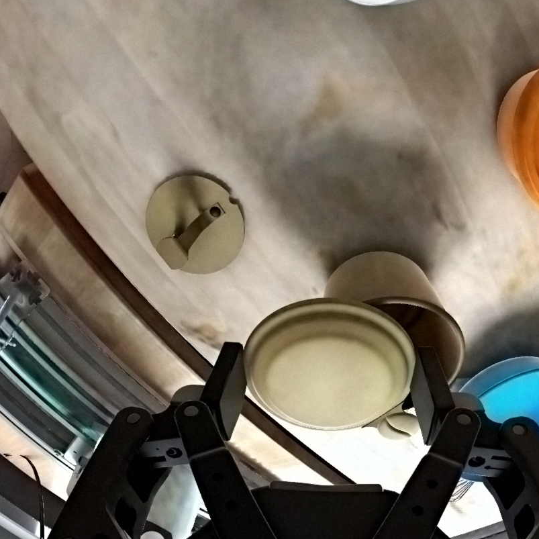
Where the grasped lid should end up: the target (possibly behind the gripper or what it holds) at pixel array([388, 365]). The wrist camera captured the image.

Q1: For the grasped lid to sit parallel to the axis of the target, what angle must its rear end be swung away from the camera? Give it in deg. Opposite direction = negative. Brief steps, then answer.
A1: Leading end at (329, 372)
10 mm back along its center line: (328, 389)
If it were straight, that would be at (329, 390)
The difference has a component of 1.0 px nearer to the camera
At about 1.61 px/mm, that's 1.0 / 1.61 = 0.6 mm
Its rear end leans asin(0.6 / 10) = 3° that way, so its leading end points further from the camera
Answer: 3
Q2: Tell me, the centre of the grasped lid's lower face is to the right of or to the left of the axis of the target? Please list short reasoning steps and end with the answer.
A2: Leading end at (329, 372), target at (388, 365)
Gap along the axis ≈ 3.5 mm
Pushed straight on, it lands at (329, 366)
Its miss has a component of 58.9 px to the left
Scale that way ≈ 2.3 px/mm
Offset = 58.9 / 2.3 = 25.6 mm
Answer: left
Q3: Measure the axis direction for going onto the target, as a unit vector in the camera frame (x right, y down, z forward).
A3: [0.00, -0.55, 0.83]
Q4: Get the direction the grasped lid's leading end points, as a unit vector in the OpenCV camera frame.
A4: [0.00, -0.50, 0.87]
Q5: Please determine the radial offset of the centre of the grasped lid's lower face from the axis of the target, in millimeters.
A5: 25.7 mm
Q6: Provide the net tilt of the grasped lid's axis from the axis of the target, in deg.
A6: 4 deg
